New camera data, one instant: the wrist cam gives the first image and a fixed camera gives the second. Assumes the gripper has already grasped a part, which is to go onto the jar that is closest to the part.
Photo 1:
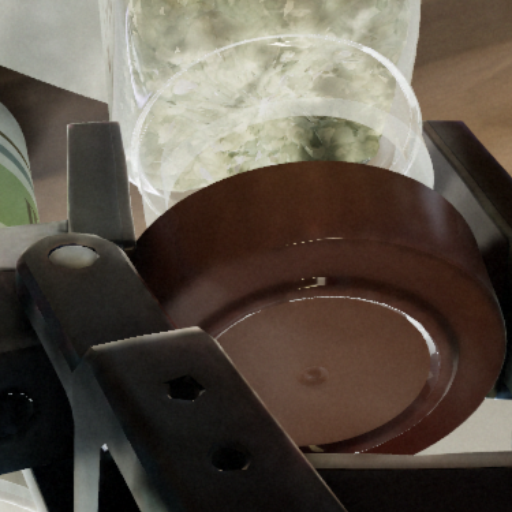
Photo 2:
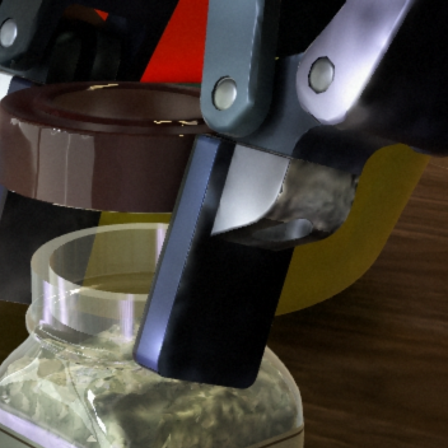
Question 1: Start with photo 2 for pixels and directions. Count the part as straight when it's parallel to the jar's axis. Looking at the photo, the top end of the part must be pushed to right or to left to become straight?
left
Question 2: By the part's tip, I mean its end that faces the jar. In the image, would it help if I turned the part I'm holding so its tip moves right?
Yes
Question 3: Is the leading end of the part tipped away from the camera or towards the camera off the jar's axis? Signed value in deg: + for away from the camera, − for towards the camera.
-4
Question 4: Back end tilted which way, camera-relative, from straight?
Away from the camera.
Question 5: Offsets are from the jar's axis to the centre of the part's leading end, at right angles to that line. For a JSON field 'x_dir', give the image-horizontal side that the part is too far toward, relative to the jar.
left
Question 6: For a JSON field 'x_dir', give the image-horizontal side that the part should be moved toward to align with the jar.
right
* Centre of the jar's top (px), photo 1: (288, 203)
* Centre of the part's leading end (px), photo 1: (295, 295)
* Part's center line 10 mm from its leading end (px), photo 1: (309, 359)
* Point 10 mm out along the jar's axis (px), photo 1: (302, 262)
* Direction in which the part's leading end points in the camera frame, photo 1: [-0.02, -0.63, 0.78]
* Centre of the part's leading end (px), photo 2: (131, 180)
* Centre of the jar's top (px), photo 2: (144, 259)
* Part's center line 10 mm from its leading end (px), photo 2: (133, 120)
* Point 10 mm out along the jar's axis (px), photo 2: (144, 202)
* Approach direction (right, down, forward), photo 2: [-0.01, 0.93, 0.36]
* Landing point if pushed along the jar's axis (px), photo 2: (132, 259)
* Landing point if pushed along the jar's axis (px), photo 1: (276, 211)
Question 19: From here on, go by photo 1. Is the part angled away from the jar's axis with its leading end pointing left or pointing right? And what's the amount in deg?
0 degrees
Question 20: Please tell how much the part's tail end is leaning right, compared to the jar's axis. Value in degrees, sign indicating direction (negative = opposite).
0
